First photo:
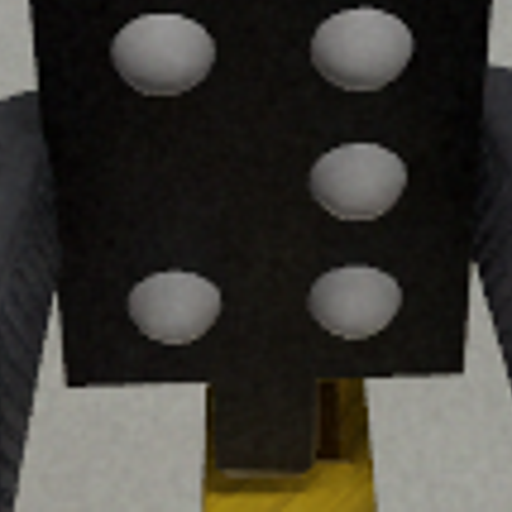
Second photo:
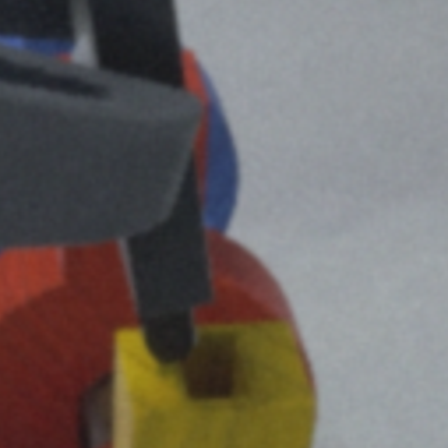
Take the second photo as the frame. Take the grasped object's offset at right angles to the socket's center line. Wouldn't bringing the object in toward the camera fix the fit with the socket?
Yes
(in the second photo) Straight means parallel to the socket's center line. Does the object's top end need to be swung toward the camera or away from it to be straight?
The top end needs to be swung away from the camera.
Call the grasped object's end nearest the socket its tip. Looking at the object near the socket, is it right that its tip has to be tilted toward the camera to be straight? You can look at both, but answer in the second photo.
Yes
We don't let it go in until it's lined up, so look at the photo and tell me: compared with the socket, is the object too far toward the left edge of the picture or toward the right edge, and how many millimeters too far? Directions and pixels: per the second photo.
Toward the left edge, 4.5 mm
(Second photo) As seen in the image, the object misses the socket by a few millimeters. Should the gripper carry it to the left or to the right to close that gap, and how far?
To the right, 4.5 mm
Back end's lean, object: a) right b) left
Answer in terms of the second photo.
b
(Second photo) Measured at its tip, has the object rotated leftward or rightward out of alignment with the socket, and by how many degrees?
Rightward, 9°
